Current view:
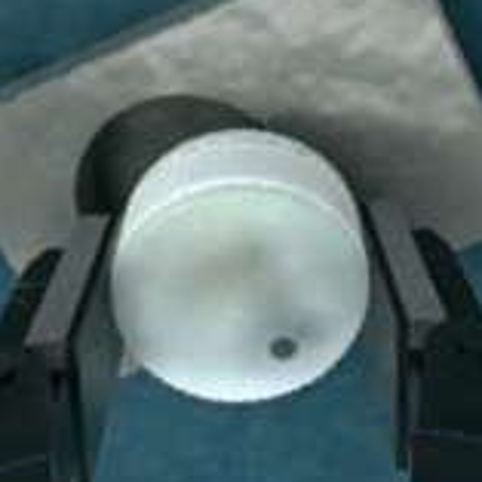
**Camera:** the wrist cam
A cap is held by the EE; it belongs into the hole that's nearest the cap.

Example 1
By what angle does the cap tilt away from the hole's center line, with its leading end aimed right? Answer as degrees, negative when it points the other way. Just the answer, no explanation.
-6
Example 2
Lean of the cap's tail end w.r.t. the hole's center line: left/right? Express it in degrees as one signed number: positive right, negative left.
+6
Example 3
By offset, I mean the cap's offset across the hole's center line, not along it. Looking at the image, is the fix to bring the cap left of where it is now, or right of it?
The fix is to bring it left.
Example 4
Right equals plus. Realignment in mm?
-10.8 mm
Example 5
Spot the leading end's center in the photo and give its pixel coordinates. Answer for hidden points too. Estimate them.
(241, 233)
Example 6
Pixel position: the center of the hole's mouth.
(187, 201)
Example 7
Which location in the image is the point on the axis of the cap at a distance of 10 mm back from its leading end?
(241, 268)
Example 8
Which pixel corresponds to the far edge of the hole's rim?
(163, 295)
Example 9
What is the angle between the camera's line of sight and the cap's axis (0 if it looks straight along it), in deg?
33
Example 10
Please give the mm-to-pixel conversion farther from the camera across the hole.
4.9
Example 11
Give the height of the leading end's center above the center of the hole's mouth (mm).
5.8
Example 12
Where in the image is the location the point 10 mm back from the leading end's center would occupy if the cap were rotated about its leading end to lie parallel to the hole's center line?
(235, 267)
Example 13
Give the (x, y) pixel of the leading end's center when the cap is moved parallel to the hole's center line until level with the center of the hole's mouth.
(245, 215)
